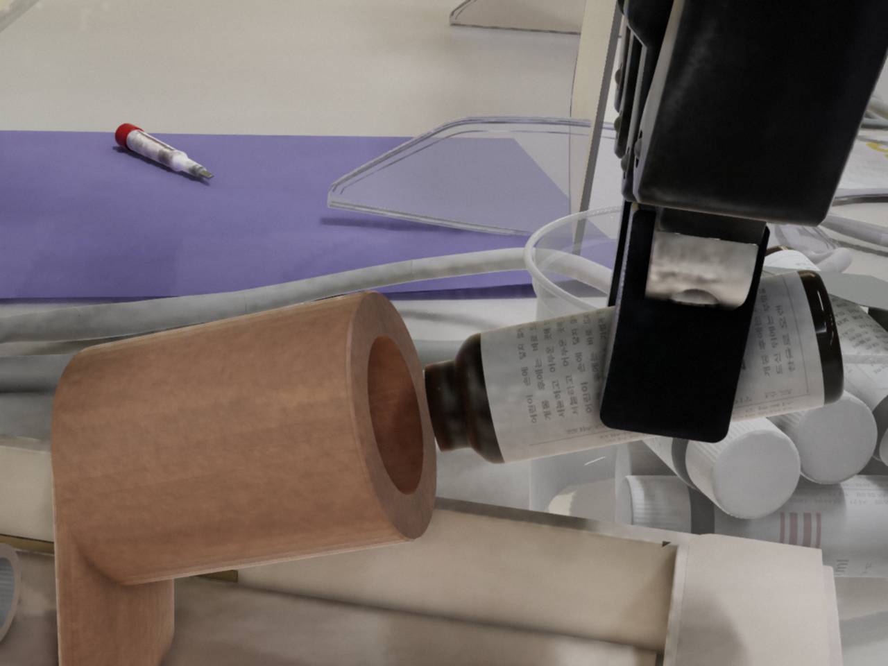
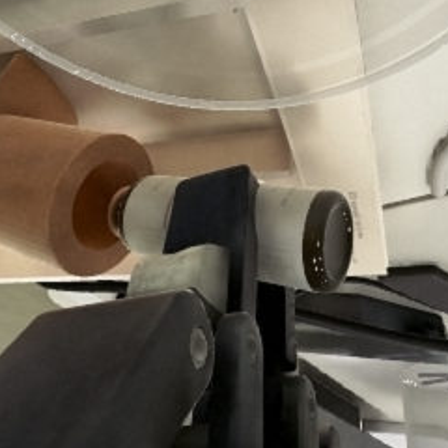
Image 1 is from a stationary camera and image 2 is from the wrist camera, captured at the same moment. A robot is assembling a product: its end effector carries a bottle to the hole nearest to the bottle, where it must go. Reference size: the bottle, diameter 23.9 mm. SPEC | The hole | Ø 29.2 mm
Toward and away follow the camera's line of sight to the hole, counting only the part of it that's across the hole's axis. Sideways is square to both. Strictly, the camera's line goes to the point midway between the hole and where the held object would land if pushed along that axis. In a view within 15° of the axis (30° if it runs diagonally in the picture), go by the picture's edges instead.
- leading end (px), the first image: (435, 408)
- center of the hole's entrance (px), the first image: (396, 414)
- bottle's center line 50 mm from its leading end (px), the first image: (714, 356)
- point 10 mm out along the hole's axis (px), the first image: (449, 405)
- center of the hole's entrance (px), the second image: (108, 204)
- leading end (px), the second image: (127, 211)
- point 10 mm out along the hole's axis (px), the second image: (132, 210)
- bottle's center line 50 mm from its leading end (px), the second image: (265, 231)
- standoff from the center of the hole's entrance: 8 mm
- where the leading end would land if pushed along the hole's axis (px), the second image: (110, 206)
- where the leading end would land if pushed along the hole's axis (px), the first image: (394, 415)
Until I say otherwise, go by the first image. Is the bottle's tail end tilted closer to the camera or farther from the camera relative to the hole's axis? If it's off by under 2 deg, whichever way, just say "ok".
farther
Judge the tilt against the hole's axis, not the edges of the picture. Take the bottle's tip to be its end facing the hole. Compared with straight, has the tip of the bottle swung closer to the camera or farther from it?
closer
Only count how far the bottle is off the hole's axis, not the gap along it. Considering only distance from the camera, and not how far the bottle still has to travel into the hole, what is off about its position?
It is too close to the camera
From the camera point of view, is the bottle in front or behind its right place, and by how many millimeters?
In front, 1 mm
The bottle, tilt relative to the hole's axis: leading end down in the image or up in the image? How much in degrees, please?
down, 1 deg
